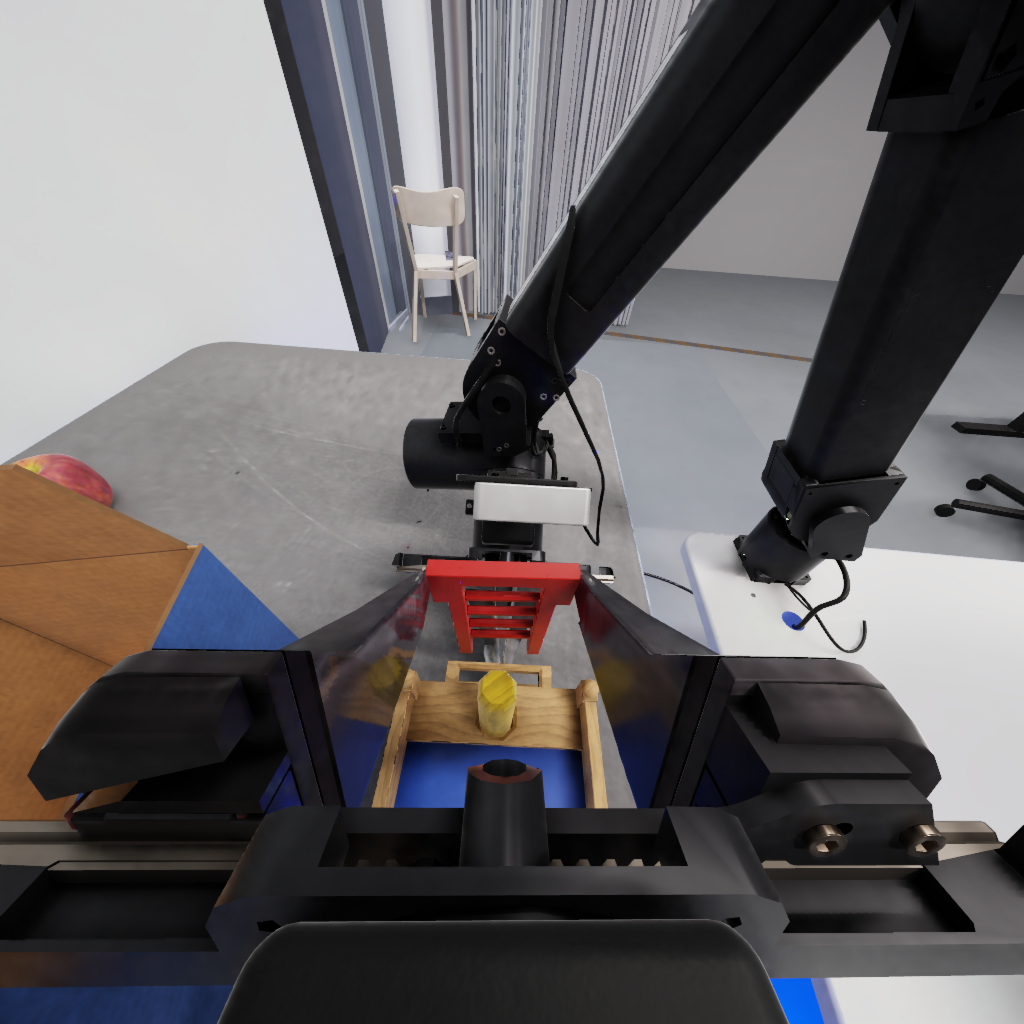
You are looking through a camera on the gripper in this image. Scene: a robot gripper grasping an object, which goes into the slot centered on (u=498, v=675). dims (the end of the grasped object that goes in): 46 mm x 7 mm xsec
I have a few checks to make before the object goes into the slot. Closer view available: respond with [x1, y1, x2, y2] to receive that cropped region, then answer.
[340, 470, 600, 730]
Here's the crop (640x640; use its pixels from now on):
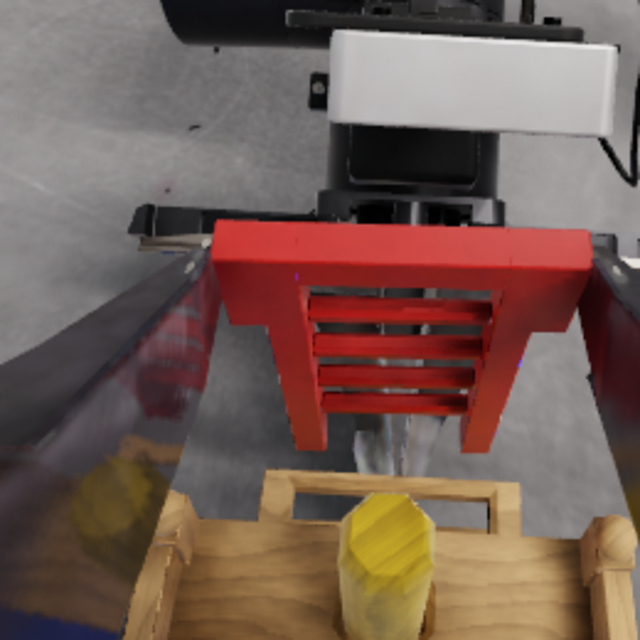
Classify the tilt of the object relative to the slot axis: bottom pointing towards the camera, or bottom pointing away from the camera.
away
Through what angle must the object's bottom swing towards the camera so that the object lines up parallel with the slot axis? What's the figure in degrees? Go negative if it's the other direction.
+4.2
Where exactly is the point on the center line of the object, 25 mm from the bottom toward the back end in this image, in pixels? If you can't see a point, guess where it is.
(394, 409)
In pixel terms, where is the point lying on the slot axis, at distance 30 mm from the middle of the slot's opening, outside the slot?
(393, 460)
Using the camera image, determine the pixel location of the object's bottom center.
(392, 443)
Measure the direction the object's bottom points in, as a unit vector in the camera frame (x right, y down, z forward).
[-0.04, 0.61, 0.79]
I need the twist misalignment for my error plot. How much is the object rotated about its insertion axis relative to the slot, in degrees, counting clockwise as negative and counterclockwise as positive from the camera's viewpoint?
1.9°
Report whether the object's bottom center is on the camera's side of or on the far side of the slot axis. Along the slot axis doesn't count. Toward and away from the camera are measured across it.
far side
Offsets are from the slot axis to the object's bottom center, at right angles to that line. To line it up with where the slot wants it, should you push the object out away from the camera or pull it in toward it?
Pull in
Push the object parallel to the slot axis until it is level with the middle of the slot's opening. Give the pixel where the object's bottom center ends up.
(392, 447)
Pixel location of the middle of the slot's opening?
(390, 505)
